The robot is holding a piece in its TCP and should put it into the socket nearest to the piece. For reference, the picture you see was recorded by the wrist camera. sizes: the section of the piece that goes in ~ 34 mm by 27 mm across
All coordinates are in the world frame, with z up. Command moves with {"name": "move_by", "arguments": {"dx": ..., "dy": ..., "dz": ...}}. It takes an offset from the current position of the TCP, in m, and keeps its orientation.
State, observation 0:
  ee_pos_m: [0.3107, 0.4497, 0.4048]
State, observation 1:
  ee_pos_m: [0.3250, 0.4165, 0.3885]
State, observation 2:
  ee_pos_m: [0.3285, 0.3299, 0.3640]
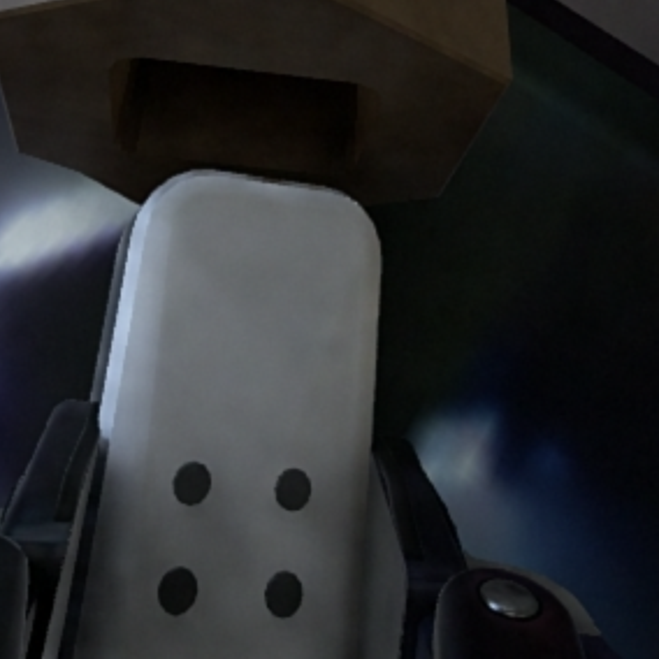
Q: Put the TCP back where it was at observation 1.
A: {"name": "move_by", "arguments": {"dx": -0.0035, "dy": 0.0866, "dz": 0.0245}}

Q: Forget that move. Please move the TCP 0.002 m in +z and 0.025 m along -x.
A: {"name": "move_by", "arguments": {"dx": -0.0250, "dy": 0.0000, "dz": 0.0020}}
